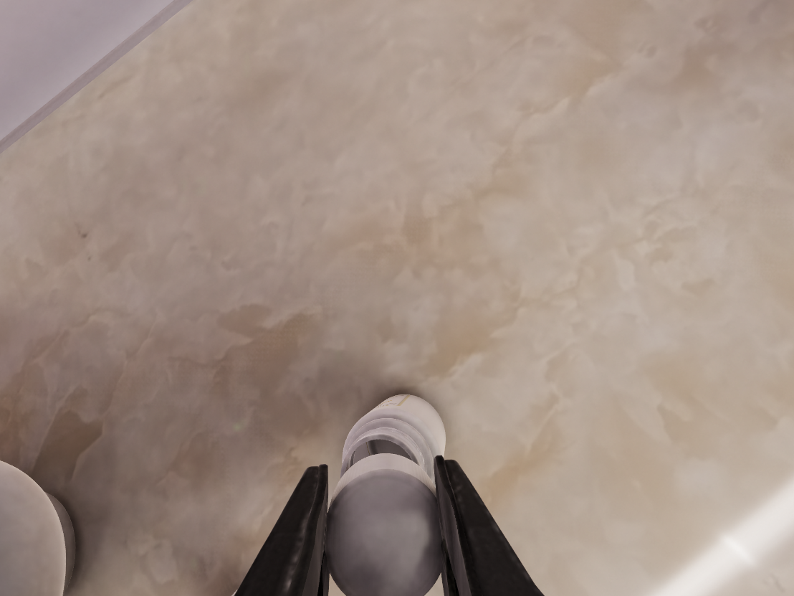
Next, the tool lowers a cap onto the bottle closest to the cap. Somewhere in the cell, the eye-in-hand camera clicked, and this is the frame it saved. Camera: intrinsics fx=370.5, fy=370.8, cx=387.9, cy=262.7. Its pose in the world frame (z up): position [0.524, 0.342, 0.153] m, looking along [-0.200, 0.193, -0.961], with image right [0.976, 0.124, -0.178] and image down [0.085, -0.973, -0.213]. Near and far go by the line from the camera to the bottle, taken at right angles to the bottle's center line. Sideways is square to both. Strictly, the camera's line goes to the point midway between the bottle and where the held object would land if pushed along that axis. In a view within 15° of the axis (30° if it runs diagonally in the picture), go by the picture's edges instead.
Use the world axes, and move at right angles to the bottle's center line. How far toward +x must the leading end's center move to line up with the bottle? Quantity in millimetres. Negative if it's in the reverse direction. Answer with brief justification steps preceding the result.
Move to the right ≈ -5.0 mm, along [0.93, -0.36, 0.00]
Move further from the camera ≈ -2.1 mm, along [-0.36, -0.93, 0.00]
x: -5.0 × 0.93 + -2.1 × -0.36 = -3.9 mm
So: -3.9

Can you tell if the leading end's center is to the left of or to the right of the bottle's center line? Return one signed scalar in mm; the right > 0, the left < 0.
+5.0

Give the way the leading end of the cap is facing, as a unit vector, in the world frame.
[-0.19, -0.02, -0.98]

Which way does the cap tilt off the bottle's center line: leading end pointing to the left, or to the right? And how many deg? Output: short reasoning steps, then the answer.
Leading end at (385, 513)
10 mm back along its center line: (385, 532)
If it were straight, that would be at (377, 532)
The difference has a component of 7.8 px to the right
At about 4.56 px/mm, that's 7.8 / 4.56 = 1.7 mm
Its back end leans asin(1.7 / 10) = 10° that way, so its leading end points to the left
So: left, 10°

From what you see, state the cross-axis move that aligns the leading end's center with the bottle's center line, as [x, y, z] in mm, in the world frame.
[-3.9, 3.8, 0.0]

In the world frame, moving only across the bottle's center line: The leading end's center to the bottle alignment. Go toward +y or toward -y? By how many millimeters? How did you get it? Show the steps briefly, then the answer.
Move to the right ≈ -5.0 mm, along [0.93, -0.36, 0.00]
Move further from the camera ≈ -2.1 mm, along [-0.36, -0.93, 0.00]
y: -5.0 × -0.36 + -2.1 × -0.93 = 3.8 mm
So: +y, 3.8 mm

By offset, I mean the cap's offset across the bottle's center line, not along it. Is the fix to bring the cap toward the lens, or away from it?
Toward the lens, 2.1 mm.

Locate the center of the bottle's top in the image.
(380, 480)

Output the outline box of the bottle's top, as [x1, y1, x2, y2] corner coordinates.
[339, 434, 421, 527]

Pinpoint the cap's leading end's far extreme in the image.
(358, 570)

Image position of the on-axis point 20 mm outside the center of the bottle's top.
(363, 509)

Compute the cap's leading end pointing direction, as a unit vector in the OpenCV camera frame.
[-0.01, 0.21, 0.98]

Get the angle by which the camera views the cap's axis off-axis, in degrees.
22°

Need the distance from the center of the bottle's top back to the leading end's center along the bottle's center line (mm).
10.3 mm

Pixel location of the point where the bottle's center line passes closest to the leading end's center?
(372, 494)

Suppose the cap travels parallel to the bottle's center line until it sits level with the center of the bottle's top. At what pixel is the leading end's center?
(392, 497)
